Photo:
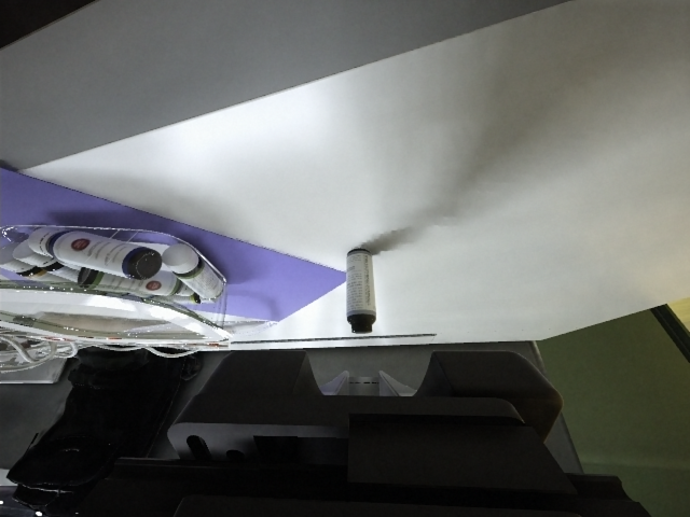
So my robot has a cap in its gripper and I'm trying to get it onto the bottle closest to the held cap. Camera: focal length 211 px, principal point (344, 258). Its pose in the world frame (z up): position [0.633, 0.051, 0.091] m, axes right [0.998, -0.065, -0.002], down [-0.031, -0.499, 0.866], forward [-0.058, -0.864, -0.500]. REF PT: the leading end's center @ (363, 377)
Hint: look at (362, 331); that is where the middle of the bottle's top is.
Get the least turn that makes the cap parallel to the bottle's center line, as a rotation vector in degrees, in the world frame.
[1, 1, 0]

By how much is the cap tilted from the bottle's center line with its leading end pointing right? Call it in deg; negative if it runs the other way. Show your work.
Leading end at (363, 377)
10 mm back along its center line: (364, 394)
If it were straight, that would be at (364, 394)
The difference has a component of 0.2 px left
At about 1.5 px/mm, that's 0.2 / 1.5 = 0.1 mm
Its tail end leans asin(0.1 / 10) = 1° that way, so its leading end points right
Answer: +1

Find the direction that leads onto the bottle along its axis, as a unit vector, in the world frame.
[0.00, 0.00, -1.00]

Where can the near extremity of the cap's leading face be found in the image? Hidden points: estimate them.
(363, 376)

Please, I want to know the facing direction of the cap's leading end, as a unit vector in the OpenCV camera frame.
[0.01, -0.86, 0.51]

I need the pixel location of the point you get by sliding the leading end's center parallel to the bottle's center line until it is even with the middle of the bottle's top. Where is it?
(362, 331)

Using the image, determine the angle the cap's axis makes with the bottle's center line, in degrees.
1 degree
